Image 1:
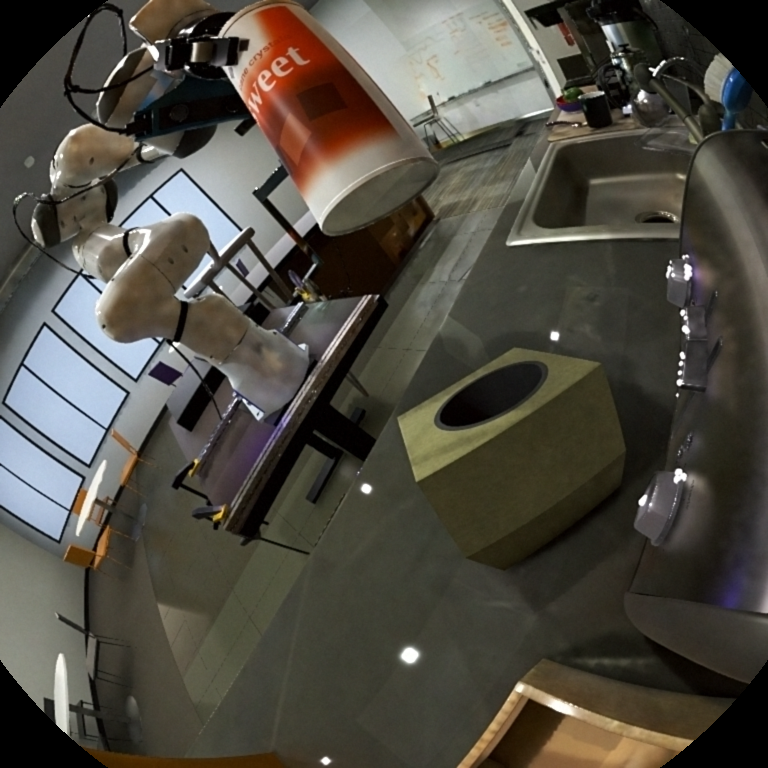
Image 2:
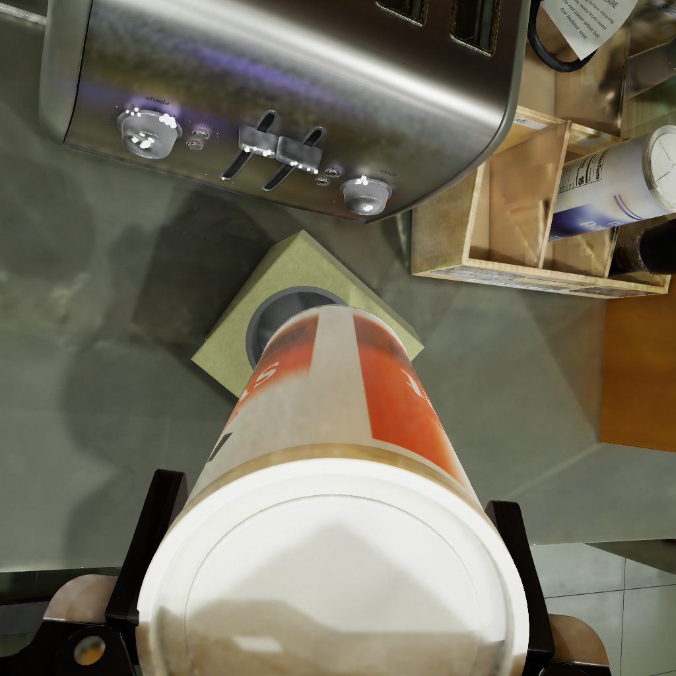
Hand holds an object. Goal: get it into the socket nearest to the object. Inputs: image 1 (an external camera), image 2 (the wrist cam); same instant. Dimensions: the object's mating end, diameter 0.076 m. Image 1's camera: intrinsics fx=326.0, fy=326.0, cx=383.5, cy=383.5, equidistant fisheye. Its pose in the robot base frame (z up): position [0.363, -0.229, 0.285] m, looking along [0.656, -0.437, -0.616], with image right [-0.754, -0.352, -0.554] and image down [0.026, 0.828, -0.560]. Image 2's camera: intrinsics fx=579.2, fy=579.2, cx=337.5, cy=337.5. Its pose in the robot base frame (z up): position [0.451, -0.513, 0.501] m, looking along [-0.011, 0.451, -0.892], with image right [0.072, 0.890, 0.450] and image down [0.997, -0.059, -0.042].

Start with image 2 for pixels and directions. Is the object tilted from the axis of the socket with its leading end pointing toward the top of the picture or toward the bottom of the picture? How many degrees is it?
down, 1.3°

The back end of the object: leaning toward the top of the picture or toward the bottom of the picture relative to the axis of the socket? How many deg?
up, 1.3°

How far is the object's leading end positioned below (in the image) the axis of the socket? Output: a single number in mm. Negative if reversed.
-17.0

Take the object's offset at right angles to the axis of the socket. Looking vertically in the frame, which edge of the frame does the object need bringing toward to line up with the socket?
The bottom edge
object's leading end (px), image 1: (382, 200)
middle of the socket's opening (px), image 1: (489, 392)
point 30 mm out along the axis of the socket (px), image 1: (470, 354)
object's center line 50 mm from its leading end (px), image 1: (340, 138)
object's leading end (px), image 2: (334, 379)
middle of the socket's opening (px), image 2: (304, 344)
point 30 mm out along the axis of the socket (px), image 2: (302, 355)
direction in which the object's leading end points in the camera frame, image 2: [0.00, -0.22, 0.98]
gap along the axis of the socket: 137.5 mm
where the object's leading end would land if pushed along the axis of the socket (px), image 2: (335, 321)
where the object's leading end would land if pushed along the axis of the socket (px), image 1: (498, 406)

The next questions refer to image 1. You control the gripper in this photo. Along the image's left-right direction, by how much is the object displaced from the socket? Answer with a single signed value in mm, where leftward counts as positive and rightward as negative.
-1.1 mm

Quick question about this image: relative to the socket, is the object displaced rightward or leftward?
It's displaced rightward.
